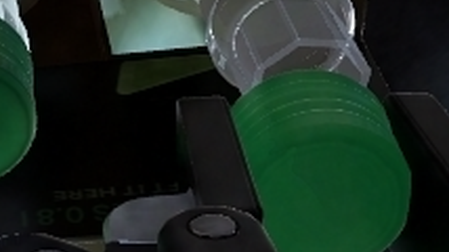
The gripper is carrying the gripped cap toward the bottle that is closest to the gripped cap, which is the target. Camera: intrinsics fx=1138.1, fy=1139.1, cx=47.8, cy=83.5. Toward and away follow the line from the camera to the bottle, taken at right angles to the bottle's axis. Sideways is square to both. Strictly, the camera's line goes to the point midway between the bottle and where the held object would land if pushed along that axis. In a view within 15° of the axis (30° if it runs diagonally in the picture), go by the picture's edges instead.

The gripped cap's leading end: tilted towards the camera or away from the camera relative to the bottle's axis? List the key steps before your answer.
If it were straight, the gripped cap would be seen about 40° from end-on
It's seen about 33° from end-on
Its back end leans 40 - 33 = 7° towards the camera, so its leading end points away from the camera
=> away
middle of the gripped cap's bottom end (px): (300, 138)
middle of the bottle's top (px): (308, 89)
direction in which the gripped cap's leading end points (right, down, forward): [0.02, -0.48, 0.88]
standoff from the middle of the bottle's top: 12.6 mm
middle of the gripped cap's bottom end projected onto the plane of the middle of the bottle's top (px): (279, 91)
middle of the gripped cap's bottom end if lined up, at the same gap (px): (331, 136)
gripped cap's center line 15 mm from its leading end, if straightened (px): (329, 203)
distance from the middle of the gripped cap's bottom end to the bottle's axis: 4.7 mm
